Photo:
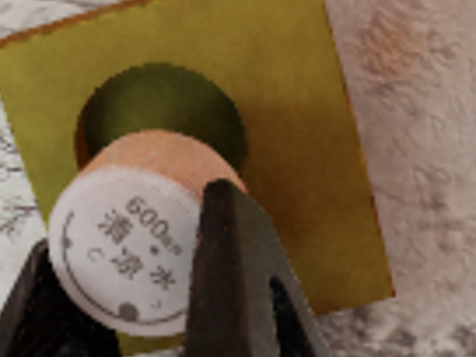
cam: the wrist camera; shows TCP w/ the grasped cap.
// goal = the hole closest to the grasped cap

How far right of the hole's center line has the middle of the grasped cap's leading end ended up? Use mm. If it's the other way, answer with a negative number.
3.9
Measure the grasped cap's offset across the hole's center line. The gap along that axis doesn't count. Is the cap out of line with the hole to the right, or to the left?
right
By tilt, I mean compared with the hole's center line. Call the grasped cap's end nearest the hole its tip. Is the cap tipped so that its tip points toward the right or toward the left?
Its tip points toward the right.
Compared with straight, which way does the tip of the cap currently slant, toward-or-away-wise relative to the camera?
Toward the camera
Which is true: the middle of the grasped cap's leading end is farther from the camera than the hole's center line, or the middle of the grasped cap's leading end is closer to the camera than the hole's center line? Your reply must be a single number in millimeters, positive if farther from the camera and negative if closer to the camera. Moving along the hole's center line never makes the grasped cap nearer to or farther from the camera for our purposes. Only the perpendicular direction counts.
6.4
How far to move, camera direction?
6.4 mm toward the camera.
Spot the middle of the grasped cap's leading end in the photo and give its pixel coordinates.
(165, 216)
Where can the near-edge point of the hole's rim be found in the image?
(182, 66)
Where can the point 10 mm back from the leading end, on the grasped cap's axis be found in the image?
(144, 242)
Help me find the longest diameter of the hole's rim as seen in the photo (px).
173
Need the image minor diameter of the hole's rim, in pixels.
163
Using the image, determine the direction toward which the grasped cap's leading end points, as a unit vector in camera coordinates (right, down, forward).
[0.36, -0.24, 0.90]
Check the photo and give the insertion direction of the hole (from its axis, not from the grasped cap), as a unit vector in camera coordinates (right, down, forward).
[0.15, -0.22, 0.96]
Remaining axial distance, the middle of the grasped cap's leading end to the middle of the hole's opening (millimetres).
12.6 mm
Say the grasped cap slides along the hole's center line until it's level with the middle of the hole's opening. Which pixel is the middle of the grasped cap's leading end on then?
(172, 188)
